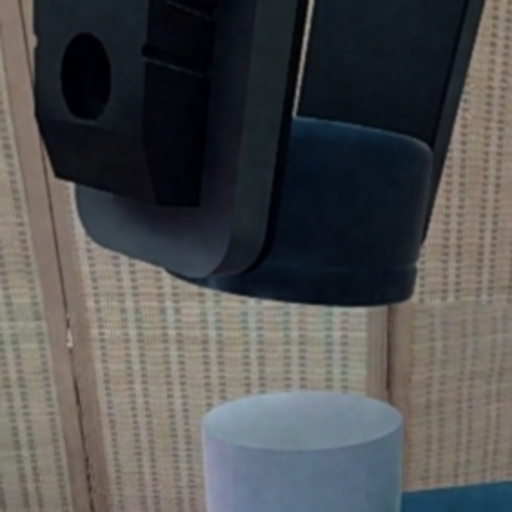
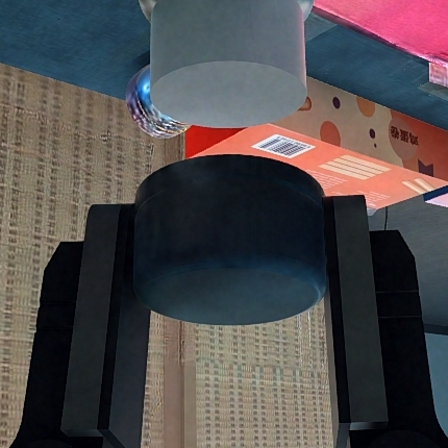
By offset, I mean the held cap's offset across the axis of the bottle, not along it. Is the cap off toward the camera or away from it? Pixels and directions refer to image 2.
away
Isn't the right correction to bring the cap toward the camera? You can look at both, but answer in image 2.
Yes
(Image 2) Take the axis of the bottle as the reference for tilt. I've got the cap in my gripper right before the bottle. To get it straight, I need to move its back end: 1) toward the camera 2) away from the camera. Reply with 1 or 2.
2
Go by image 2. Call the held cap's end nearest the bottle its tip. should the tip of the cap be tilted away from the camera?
no
